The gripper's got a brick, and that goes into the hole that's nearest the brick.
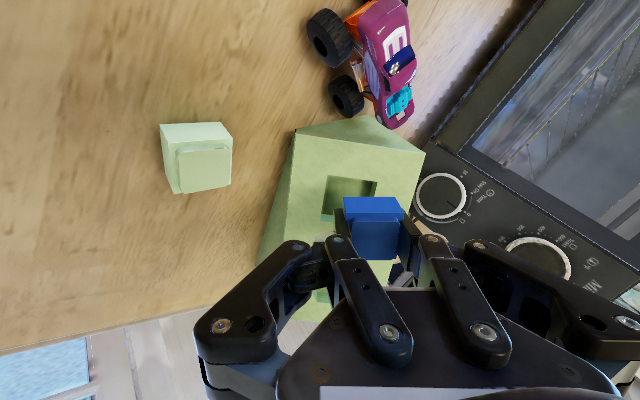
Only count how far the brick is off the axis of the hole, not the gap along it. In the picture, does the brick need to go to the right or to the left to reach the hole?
It needs to go to the left.
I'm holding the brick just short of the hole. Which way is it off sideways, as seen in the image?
Right.
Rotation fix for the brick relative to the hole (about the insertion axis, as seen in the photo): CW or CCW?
CW
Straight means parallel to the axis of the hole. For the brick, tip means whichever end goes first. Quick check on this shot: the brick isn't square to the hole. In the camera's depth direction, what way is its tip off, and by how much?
Toward the camera, 5°
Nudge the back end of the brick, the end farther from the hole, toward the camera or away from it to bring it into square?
Toward the camera
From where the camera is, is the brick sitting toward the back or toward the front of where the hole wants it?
back
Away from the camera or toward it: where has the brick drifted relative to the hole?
Away from it
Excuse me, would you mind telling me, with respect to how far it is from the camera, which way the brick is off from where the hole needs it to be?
Too far from the camera
